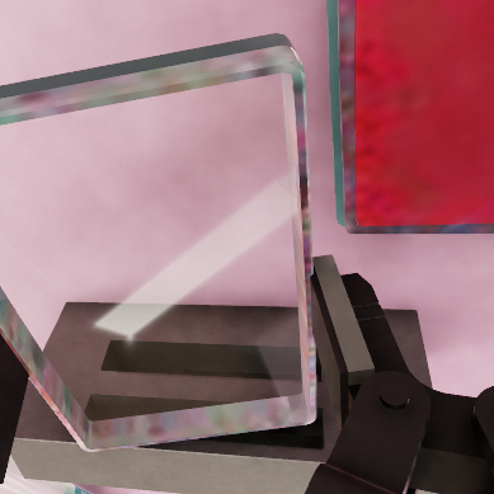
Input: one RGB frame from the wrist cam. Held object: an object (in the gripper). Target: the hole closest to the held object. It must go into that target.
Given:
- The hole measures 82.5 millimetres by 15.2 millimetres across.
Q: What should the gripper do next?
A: Tilt the object's rear end 7.4 degrees farther from the camera, pivoting on its leading end. Twist it 12.5 degrees clockwise, as seen from its rear end. Move the object 4 mm farther from the camera. Then guide it straight in.

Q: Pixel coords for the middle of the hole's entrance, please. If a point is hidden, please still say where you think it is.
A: (198, 419)

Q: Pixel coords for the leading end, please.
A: (197, 425)

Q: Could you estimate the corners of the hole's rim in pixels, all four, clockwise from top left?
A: (90, 393), (323, 407), (324, 449), (77, 430)

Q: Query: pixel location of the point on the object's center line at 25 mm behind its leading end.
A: (187, 386)

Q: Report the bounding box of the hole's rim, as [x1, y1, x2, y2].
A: [77, 393, 324, 449]

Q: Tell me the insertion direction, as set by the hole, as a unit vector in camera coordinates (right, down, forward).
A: [0.13, 0.80, 0.59]

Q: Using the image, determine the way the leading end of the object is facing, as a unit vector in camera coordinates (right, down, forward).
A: [0.13, 0.71, 0.69]

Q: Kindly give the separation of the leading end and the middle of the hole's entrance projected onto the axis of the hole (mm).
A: 2

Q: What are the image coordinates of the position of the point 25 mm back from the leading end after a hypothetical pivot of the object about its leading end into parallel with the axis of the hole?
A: (186, 376)
